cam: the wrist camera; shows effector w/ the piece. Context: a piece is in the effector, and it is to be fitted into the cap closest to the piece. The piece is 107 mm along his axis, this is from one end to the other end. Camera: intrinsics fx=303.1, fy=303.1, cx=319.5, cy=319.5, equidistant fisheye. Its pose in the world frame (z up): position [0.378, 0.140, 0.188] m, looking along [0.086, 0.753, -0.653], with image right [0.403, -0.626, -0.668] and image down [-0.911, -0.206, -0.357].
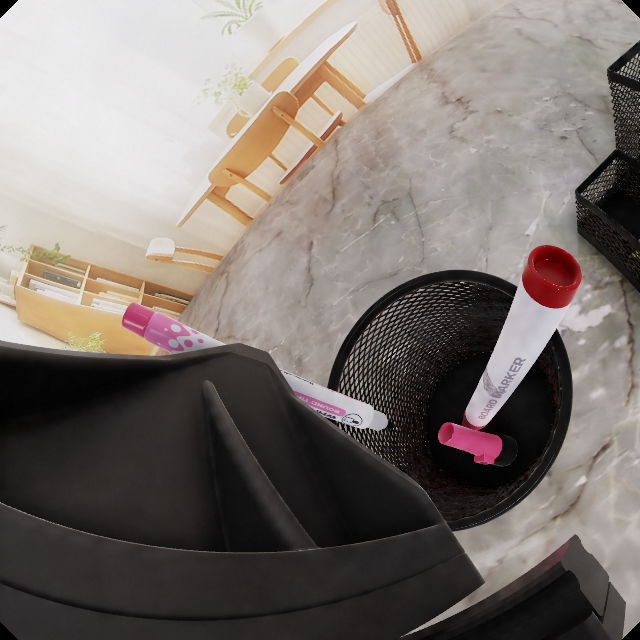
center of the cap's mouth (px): x=445, y=432
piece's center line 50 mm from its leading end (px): x=284, y=386
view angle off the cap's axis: 49 degrees
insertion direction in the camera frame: [0.89, 0.41, 0.19]
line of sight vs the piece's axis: 50 degrees
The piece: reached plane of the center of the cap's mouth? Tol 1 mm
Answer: no
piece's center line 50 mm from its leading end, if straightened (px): x=280, y=383
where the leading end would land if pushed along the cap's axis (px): x=442, y=442
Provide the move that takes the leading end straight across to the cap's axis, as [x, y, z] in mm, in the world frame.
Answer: [4.4, 1.0, -0.5]
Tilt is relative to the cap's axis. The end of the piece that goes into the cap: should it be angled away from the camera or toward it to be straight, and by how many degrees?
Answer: Toward the camera, 8°
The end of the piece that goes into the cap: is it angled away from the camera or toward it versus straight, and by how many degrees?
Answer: Away from the camera, 8°
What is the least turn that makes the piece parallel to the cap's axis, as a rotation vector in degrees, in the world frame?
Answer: [-8, -1, 1]
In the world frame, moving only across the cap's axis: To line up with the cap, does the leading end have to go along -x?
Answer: no
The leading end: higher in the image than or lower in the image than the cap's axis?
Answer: lower
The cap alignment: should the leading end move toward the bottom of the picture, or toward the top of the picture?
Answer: up
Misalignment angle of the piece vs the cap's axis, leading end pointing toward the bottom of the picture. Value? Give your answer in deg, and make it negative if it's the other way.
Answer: 0
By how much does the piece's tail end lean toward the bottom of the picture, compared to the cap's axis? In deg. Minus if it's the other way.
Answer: 0
